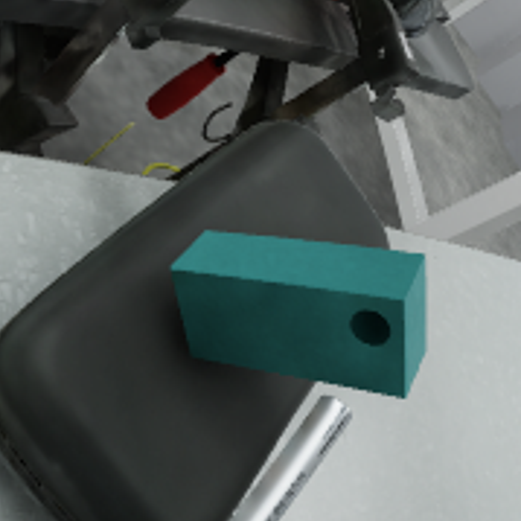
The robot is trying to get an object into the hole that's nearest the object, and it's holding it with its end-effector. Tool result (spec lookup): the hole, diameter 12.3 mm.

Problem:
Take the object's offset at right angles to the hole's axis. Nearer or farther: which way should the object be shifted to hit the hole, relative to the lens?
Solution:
Nearer
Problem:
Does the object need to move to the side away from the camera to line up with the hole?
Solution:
No
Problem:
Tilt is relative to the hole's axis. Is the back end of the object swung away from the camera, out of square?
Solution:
Yes
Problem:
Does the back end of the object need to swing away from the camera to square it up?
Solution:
No
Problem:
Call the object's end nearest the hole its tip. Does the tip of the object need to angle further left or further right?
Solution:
Further left
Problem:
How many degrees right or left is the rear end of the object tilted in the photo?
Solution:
6° left.
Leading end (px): (337, 405)
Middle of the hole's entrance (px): (370, 328)
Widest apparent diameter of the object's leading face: 38 px
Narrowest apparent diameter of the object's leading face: 13 px
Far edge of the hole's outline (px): (362, 342)
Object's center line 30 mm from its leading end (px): (272, 495)
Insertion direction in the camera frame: [0.56, -0.59, 0.58]
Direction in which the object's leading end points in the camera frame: [0.63, -0.75, 0.21]
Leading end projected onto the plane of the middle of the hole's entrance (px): (367, 349)
